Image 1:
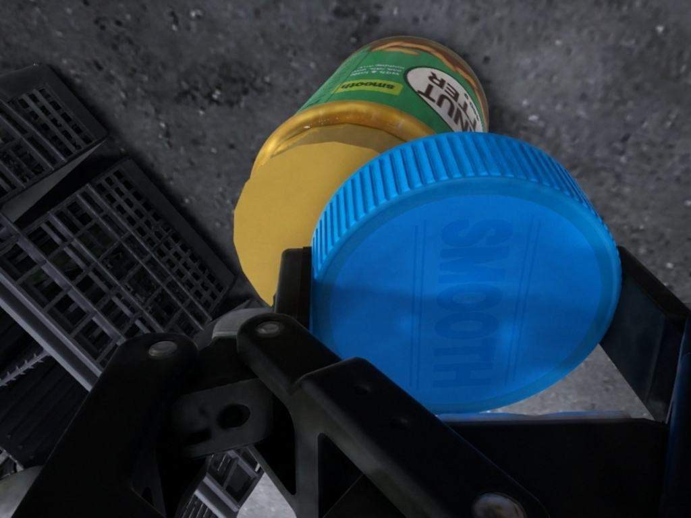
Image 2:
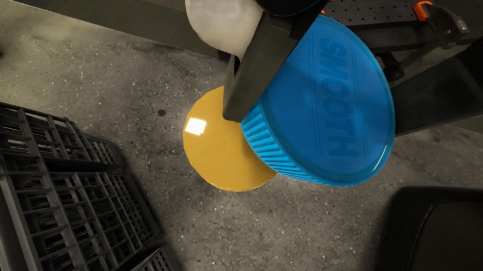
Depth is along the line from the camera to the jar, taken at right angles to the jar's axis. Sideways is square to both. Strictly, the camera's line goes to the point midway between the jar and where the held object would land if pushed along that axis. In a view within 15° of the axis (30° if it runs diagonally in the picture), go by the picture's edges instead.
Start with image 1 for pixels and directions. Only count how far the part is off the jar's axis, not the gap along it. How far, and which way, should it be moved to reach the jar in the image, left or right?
29.1 mm left
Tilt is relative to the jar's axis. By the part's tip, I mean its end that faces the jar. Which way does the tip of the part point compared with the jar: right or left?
Left
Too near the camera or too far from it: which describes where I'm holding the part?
Too near the camera.
